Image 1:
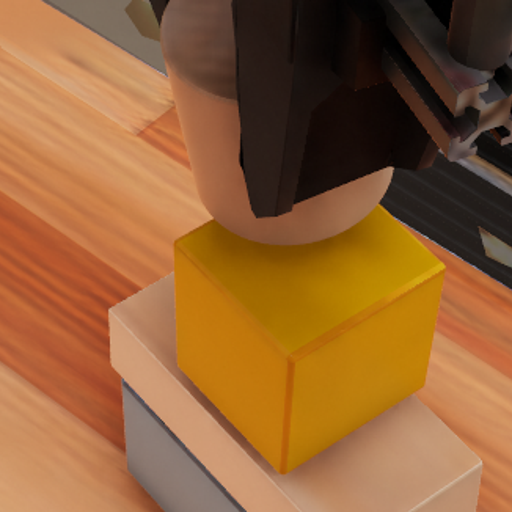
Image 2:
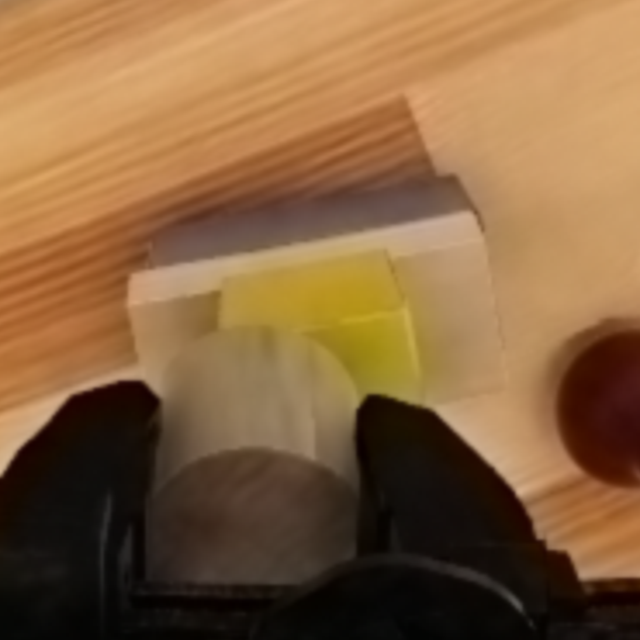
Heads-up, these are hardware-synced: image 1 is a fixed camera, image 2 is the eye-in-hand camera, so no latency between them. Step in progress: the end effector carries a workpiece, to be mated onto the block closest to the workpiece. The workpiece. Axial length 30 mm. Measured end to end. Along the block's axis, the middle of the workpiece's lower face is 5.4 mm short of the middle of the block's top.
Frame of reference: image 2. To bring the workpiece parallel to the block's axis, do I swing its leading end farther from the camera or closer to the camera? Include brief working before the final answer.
If it were straight, the workpiece would be seen about 24° from end-on
It's seen about 34° from end-on
Its rear end leans 34 - 24 = 10° farther from the camera, so its leading end points closer to the camera
Answer: Farther
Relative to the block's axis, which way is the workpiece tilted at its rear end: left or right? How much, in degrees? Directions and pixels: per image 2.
1° left
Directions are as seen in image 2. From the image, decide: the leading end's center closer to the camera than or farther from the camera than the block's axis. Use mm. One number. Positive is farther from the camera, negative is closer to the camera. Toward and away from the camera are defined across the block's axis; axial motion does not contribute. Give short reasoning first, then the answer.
Image 2: leading end at (254, 410), block at (331, 414)
Image 1: leading end at (294, 167), block at (309, 251)
Let g be the gap along the axis, d the offset away from image 2's camera, and s the offset to the right in image 2
s ≈ -10.9 mm
In image 2 it looks -2.1 mm out along the axis: 0.42 g + 0.91 d + 0.06 s = -2.1
In image 1 it looks 12.0 mm out along the axis: 0.67 g - 0.43 d - 0.61 s = 12.0
Solving: g = 5.4 mm, d = -4.1 mm
Answer: -4.1
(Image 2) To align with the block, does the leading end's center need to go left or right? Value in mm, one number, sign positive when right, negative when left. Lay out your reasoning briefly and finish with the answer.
Leading end at (254, 410), block at (331, 414)
Gap along the axis ≈ 5.4 mm
Pushed straight on, it lands at (254, 395)
Its miss has a component of 75.2 px left
Scale that way ≈ 6.87 px/mm
Offset = 75.2 / 6.87 = 10.9 mm
Answer: 10.9
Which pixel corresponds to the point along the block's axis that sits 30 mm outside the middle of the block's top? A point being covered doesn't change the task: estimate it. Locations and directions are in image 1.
(319, 98)
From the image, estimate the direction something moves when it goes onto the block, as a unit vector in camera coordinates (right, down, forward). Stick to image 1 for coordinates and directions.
[-0.05, 0.58, 0.82]
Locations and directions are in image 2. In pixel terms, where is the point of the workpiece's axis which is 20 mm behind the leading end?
(255, 494)
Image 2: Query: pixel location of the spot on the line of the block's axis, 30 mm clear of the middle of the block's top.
(345, 510)
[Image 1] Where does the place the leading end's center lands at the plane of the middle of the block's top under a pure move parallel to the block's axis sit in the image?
(293, 193)
